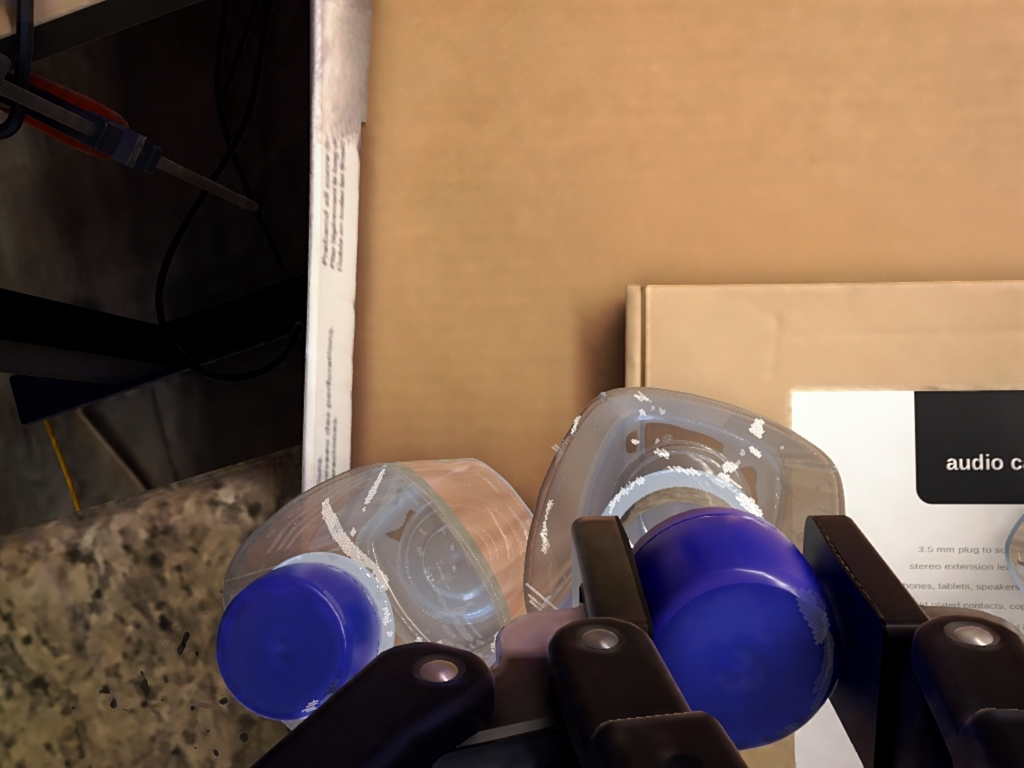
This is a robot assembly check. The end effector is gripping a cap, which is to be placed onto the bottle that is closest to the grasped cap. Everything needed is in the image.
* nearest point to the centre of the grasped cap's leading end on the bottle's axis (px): [682, 579]
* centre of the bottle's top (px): [681, 571]
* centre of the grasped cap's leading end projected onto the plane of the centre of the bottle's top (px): [706, 584]
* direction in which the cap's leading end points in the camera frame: [-0.03, -0.26, 0.96]
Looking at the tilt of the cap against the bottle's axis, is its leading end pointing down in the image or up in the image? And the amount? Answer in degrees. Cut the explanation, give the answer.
up, 19 deg
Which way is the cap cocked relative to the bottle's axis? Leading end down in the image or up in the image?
up
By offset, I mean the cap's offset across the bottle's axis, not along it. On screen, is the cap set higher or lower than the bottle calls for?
lower
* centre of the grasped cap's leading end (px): [708, 593]
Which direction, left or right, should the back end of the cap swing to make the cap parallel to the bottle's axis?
left
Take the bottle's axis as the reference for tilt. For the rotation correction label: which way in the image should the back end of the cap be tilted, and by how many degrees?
Left, 10°
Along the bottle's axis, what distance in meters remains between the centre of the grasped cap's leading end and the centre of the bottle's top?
Unclear from nearly end-on: probably 0.0070 to 0.0260 m. A look from the side would settle it.
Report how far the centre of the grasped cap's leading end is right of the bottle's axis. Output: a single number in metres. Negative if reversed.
+0.0039
